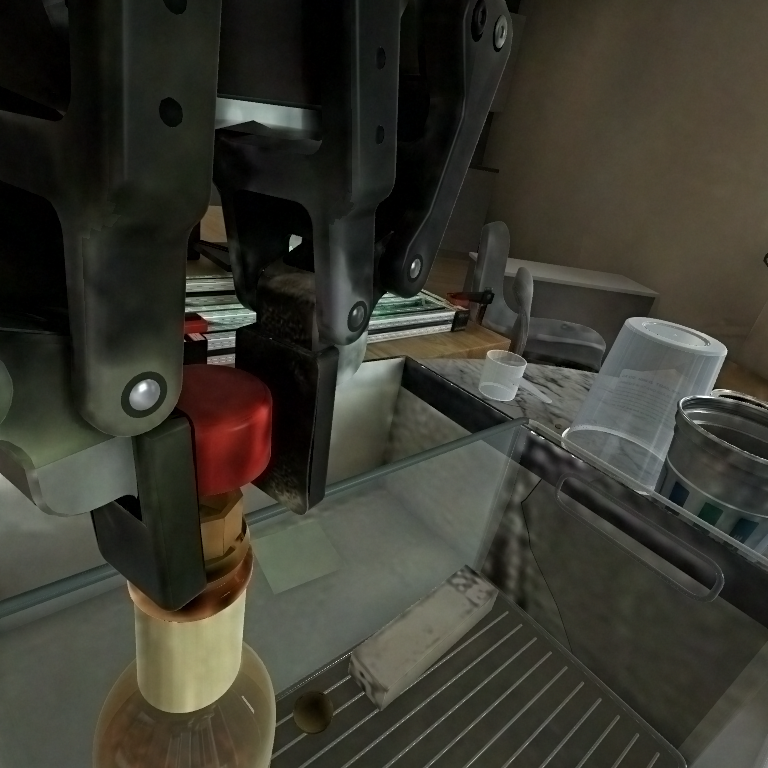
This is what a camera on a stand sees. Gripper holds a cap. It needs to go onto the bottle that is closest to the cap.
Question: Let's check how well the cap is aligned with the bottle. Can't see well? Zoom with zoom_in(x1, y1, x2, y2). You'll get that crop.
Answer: zoom_in(70, 310, 350, 590)
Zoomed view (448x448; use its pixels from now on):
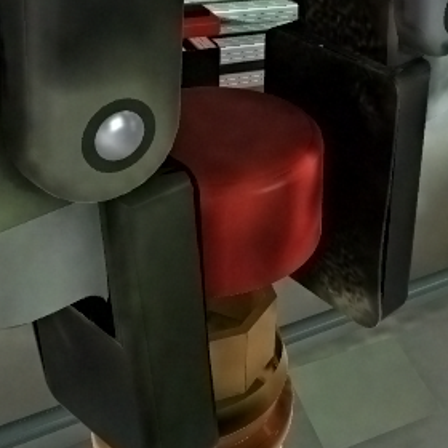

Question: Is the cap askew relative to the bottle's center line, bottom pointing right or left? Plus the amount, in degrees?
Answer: 2° right

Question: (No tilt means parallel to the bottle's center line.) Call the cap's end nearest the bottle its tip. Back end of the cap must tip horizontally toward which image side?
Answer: Right

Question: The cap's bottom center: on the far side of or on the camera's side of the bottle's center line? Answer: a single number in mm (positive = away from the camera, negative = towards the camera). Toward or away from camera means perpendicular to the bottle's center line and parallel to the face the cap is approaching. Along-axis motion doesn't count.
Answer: -3
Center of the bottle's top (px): (197, 293)
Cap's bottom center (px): (216, 230)
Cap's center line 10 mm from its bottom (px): (213, 159)
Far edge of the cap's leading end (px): (215, 174)
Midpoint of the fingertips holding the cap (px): (246, 345)
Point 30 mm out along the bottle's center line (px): (197, 85)
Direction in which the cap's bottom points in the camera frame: [-0.14, 0.87, 0.47]
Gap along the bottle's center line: 12 mm
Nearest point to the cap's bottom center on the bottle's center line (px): (197, 215)
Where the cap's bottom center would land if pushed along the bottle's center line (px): (215, 309)
